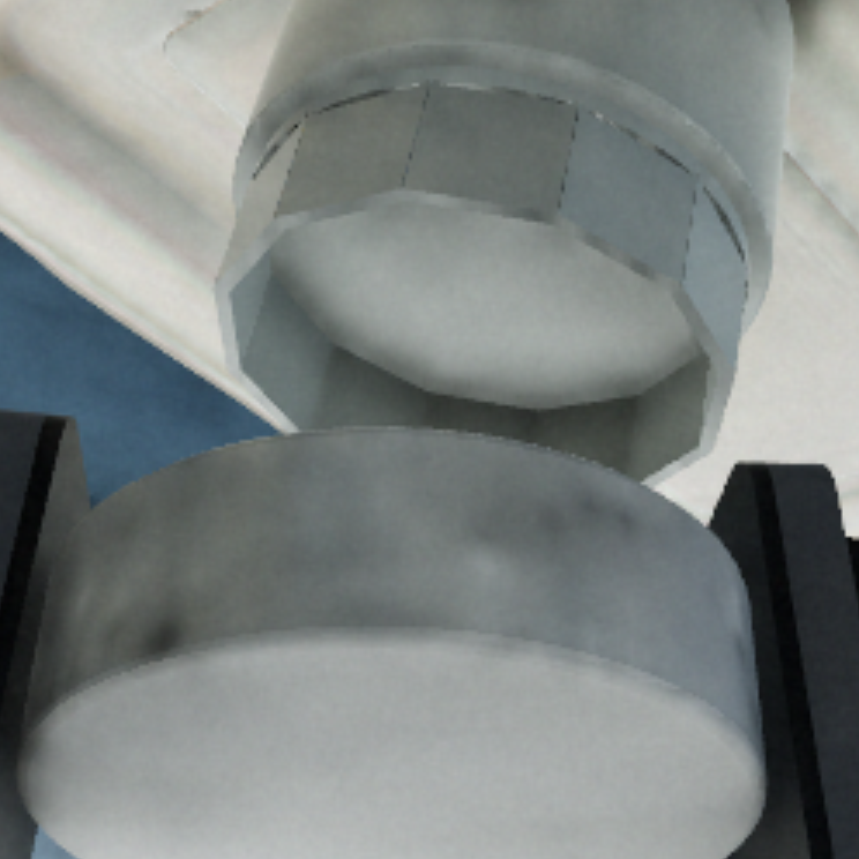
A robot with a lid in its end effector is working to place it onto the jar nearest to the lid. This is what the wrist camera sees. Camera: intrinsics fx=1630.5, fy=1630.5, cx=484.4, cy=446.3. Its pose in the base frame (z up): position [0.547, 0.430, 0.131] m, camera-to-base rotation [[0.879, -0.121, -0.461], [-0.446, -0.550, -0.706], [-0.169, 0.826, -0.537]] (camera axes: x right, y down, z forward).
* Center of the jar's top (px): [469, 372]
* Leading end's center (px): [401, 622]
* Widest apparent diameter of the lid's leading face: 698 px
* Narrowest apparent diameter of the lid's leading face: 340 px
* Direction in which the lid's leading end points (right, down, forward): [0.01, -0.82, 0.57]
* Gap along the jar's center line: 28 mm
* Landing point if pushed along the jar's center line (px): [464, 336]
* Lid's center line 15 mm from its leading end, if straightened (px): [361, 803]
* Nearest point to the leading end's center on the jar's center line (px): [408, 652]

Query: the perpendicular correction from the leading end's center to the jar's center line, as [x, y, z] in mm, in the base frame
[-2.0, -4.9, 0.0]

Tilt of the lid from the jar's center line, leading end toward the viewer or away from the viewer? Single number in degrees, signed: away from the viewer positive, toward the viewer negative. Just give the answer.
3.1

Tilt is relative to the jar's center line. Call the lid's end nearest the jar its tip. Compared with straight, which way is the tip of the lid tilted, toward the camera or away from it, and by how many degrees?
Away from the camera, 3.1°

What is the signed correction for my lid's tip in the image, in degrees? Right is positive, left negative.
9.0°

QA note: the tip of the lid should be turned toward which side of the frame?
Right

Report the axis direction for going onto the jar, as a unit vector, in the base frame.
[0.00, 0.00, -1.00]

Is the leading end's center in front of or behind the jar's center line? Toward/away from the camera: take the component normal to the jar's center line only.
In front

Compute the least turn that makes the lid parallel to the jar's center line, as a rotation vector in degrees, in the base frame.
[-3, -9, 0]
